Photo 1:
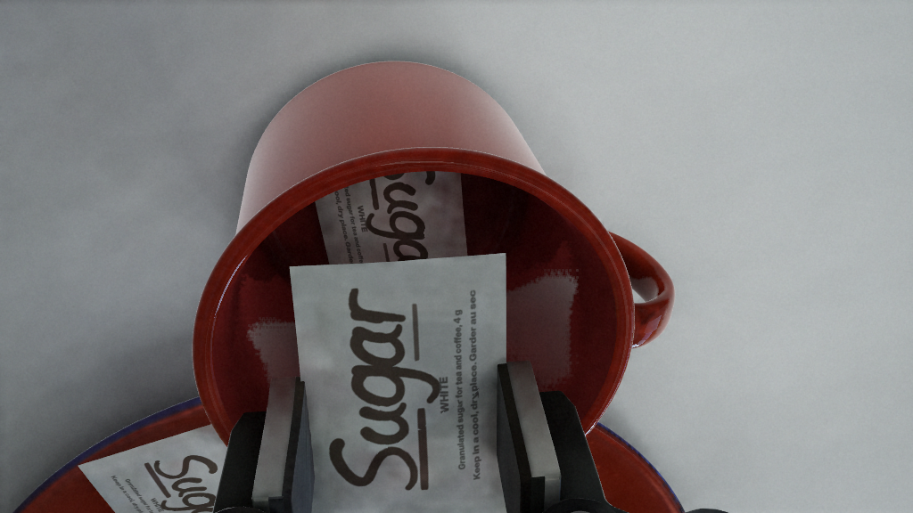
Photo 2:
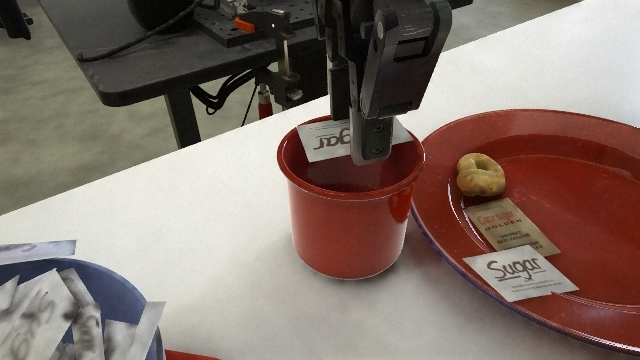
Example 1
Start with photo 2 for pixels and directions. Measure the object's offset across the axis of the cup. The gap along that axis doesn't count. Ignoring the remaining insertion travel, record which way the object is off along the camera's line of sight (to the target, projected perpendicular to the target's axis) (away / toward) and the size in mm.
Toward, 4.6 mm

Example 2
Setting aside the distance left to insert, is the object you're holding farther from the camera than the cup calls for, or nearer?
Nearer

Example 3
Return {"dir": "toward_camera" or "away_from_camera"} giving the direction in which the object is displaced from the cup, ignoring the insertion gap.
{"dir": "toward_camera"}

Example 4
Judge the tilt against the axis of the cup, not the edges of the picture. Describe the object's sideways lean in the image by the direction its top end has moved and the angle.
Left, 4°

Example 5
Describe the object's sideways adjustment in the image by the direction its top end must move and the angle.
Right, 4°

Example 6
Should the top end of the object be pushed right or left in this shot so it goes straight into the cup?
Right.

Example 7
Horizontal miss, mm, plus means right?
-1.5 mm
